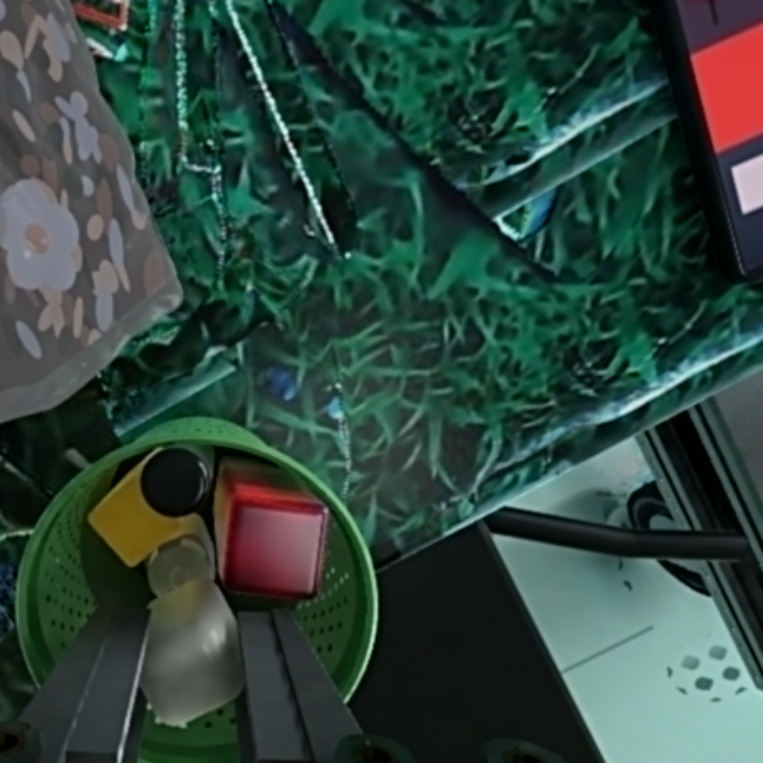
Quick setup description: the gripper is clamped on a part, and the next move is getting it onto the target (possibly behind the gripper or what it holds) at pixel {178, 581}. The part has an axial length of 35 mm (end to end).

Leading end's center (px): (191, 621)
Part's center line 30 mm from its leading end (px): (189, 671)
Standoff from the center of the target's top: 32 mm
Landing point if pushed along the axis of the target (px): (192, 581)

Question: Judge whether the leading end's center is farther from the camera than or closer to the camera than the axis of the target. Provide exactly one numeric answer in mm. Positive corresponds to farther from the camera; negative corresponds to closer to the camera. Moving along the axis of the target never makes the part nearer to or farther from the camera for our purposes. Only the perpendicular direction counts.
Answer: 0

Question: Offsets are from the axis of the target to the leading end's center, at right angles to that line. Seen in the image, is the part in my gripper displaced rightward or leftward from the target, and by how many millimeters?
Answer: Rightward, 5 mm

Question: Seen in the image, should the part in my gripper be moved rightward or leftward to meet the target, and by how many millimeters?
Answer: Leftward, 5 mm

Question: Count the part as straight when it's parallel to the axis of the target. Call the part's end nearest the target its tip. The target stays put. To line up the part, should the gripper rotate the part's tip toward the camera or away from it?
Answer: Rotate the tip 3° toward the camera.
